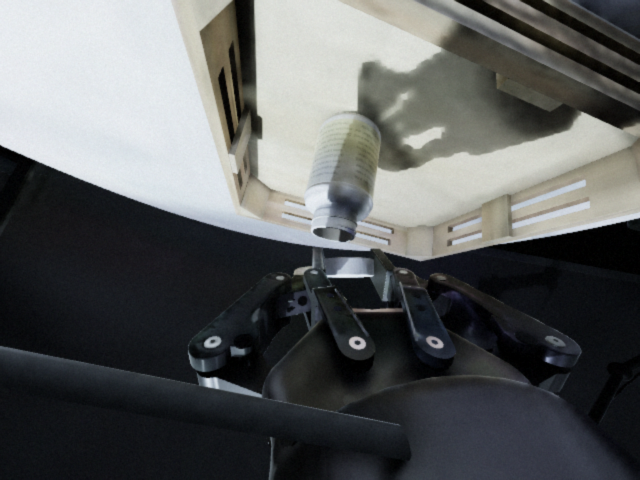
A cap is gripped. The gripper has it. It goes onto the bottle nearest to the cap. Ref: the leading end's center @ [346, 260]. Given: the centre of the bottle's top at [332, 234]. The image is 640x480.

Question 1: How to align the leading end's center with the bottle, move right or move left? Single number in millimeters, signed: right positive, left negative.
-13.5
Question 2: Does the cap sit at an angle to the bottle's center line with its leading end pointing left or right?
left
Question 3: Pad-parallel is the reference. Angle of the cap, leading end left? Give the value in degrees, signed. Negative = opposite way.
0
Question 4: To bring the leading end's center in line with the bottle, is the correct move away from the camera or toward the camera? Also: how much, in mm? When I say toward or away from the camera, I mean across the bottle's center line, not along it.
Hard to tell from this view: probably between 3.0 mm away and 14.0 mm away. A closer look or another angle would help.
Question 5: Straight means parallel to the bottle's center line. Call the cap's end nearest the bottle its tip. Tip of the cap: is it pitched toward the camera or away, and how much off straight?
Toward, 5°
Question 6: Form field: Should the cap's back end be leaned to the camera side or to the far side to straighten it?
The back end should be leaned 5° to the camera side.
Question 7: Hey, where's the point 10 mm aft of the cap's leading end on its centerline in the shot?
[346, 274]
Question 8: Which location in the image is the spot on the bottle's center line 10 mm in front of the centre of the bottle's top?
[330, 247]
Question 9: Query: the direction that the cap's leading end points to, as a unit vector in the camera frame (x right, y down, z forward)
[0.00, -0.98, 0.20]
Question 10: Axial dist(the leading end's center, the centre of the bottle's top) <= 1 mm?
no
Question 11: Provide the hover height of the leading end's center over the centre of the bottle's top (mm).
19.5
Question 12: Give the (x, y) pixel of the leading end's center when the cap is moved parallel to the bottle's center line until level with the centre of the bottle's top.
[350, 235]
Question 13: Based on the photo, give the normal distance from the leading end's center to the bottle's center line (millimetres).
14.4
